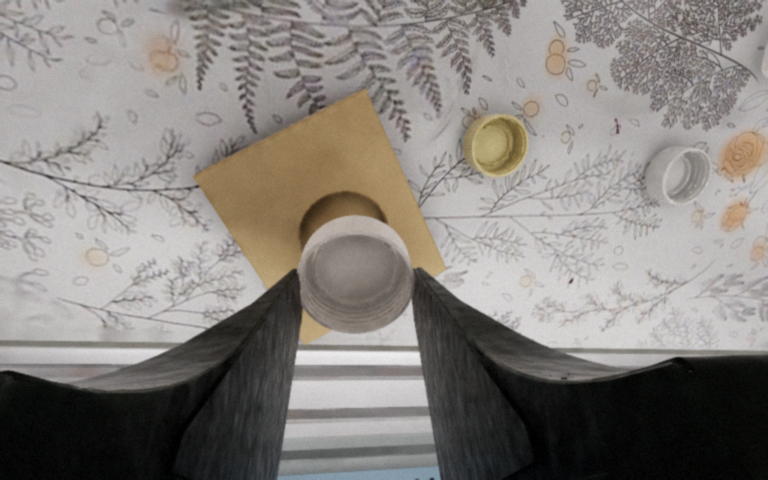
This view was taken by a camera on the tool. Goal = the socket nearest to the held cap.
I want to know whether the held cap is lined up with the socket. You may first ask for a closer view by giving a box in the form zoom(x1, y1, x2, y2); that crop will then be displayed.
zoom(210, 150, 420, 360)
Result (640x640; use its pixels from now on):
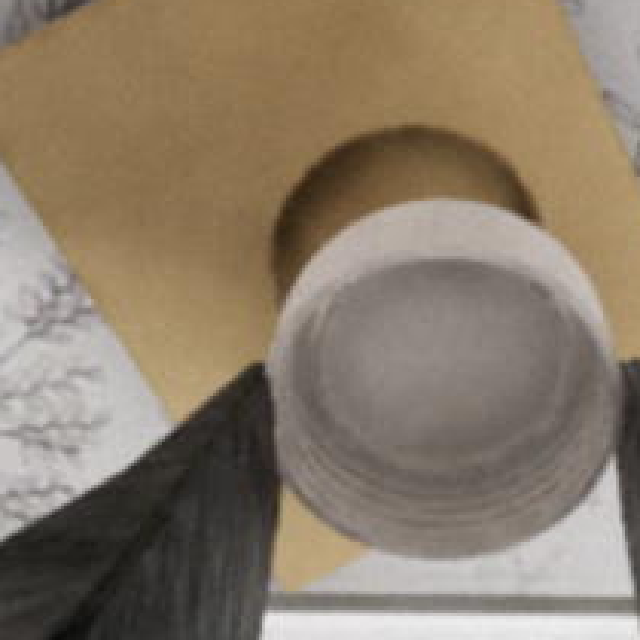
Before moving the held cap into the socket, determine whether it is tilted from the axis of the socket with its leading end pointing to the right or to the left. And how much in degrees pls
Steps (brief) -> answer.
Leading end at (443, 344)
10 mm back along its center line: (444, 384)
If it were straight, that would be at (456, 375)
The difference has a component of 14.6 px to the left
At about 8.66 px/mm, that's 14.6 / 8.66 = 1.7 mm
Its back end leans asin(1.7 / 10) = 10° that way, so its leading end points to the right
Answer: Right, 10°
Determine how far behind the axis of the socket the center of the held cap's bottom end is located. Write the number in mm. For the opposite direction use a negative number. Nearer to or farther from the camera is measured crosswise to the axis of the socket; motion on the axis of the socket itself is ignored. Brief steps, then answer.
Leading end at (443, 344), socket at (411, 263)
Gap along the axis ≈ 32.7 mm
Pushed straight in, it lands at (412, 267)
Its miss has a component of 3.8 px away from the viewer
Scale that way ≈ 6.41 px/mm
Offset = 3.8 / 6.41 = 0.6 mm
Answer: +0.6
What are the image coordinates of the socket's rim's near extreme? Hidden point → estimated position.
(360, 135)
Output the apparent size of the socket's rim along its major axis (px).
279 px
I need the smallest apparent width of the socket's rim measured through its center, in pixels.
263 px
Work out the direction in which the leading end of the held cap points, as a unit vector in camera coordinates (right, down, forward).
[-0.07, -0.41, 0.91]
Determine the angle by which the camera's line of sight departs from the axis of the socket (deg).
18°
